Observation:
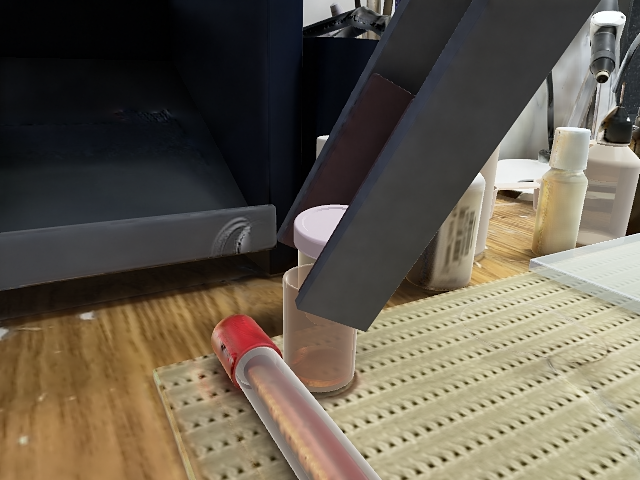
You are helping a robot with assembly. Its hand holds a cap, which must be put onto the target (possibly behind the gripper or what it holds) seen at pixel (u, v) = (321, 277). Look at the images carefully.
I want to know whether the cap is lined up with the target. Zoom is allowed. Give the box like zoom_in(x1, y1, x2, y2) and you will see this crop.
zoom_in(240, 150, 440, 350)
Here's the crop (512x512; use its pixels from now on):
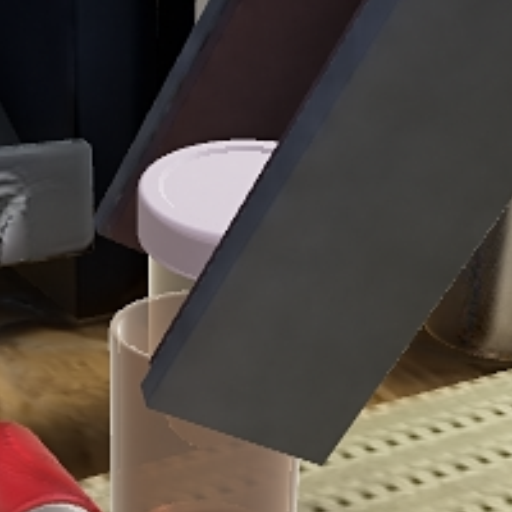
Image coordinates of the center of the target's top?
[208, 325]
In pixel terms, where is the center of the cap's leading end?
[248, 232]
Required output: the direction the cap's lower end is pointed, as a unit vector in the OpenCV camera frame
[-0.01, 0.88, 0.48]
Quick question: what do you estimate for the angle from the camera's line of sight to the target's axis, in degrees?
67
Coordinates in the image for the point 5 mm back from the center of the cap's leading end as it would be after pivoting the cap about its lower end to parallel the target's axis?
[250, 187]
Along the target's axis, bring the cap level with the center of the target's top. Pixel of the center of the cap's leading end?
[245, 323]
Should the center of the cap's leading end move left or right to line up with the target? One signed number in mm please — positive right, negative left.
-4.0
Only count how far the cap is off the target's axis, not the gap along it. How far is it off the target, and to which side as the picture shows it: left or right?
4.0 mm to the right
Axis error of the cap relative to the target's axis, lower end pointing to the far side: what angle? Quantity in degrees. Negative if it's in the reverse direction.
10
